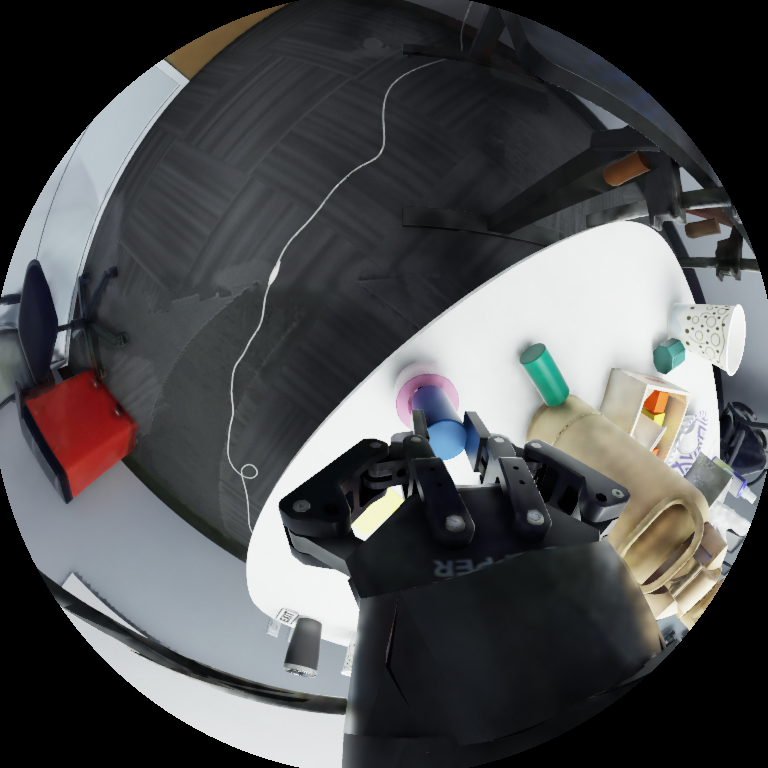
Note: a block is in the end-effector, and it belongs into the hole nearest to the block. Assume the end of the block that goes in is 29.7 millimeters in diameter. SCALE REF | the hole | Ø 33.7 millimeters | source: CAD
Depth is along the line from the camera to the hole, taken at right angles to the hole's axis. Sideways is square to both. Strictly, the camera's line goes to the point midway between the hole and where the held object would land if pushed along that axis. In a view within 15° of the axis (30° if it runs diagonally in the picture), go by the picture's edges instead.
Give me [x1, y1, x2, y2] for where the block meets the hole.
[380, 350, 500, 470]
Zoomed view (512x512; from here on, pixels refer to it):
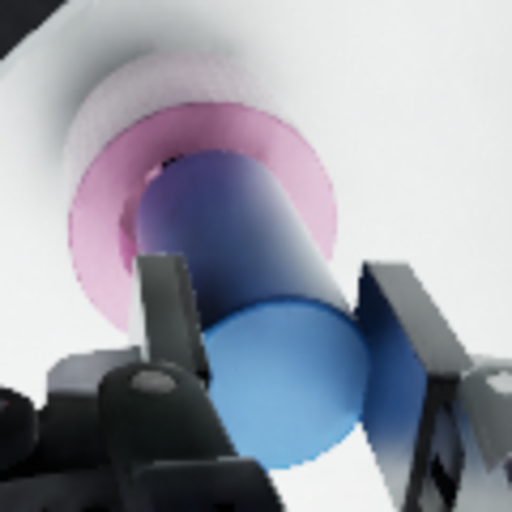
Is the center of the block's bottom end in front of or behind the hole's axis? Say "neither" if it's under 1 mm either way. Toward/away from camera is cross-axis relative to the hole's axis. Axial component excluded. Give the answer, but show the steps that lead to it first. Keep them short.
Leading end at [212, 220], hole at [205, 233]
Gap along the axis ≈ 3.1 mm
Pushed straight in, it lands at [209, 214]
Its miss has a component of 16.6 px toward the viewer
Scale that way ≈ 4.8 px/mm
Offset = 16.6 / 4.8 = 3.5 mm
Answer: in front
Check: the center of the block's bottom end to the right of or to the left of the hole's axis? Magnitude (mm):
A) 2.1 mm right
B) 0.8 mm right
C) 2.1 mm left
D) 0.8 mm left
A
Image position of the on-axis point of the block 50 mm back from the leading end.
[260, 351]
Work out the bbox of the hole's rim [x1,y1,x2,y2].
[118, 152, 291, 311]
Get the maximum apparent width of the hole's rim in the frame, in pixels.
175 px
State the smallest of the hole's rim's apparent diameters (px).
158 px
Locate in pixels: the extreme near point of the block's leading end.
[187, 151]
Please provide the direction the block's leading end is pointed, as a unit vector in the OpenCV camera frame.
[0.01, -0.33, 0.94]
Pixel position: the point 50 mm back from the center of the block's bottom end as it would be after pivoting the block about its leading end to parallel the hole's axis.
[256, 345]
